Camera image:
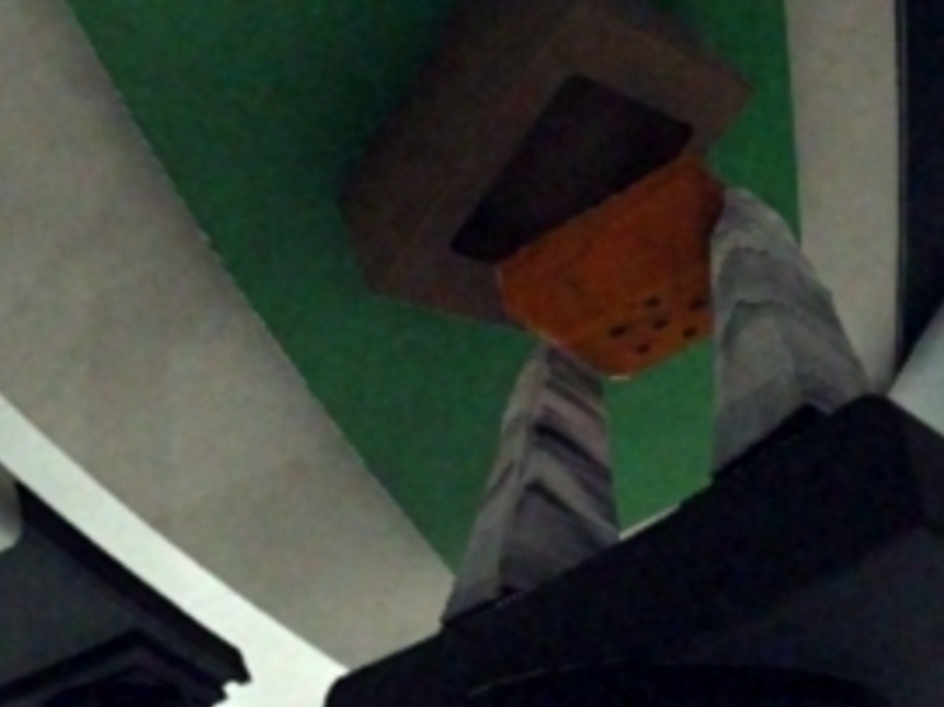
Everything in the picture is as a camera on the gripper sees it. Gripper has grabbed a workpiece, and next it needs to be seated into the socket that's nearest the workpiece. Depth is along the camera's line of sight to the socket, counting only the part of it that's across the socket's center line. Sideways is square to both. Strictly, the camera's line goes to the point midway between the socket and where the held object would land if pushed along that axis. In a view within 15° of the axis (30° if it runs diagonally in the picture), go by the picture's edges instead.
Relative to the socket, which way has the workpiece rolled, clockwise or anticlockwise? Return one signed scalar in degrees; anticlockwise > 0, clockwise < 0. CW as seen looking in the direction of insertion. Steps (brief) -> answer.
Across its leading end, its midline runs from (544, 295) to (729, 190)
Matched to the socket, that would run from (564, 305) to (711, 177)
So it's rolled about 17° clockwise
So: -17
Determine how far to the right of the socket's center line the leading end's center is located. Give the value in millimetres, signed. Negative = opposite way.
+3.0
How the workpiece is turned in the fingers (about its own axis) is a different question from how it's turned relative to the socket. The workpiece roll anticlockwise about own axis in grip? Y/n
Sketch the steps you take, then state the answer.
Across its leading end, its midline runs from (544, 295) to (729, 190)
Square in the fingers, that would run from (561, 304) to (713, 178)
So it's rolled about 15° clockwise
So: no
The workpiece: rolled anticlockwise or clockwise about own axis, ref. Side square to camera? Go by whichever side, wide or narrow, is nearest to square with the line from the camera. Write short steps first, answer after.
Across its leading end, its midline runs from (544, 295) to (729, 190)
Square to the camera, that would run from (529, 279) to (738, 209)
So it's rolled about 19° anticlockwise
So: anticlockwise
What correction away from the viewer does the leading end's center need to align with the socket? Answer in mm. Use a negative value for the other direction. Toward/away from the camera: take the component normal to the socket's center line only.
-6.7
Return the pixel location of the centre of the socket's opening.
(574, 189)
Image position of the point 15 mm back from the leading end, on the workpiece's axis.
(654, 307)
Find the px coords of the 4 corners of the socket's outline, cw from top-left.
(571, 69), (698, 128), (577, 287), (443, 250)
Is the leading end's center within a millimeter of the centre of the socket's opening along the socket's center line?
no
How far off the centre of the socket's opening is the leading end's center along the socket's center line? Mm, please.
15.5 mm
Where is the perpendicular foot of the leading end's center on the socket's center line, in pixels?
(608, 236)
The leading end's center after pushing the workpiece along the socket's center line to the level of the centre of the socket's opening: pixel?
(599, 198)
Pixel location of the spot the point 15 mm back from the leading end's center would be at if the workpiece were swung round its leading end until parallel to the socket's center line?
(671, 295)
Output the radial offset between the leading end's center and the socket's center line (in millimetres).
7.3 mm
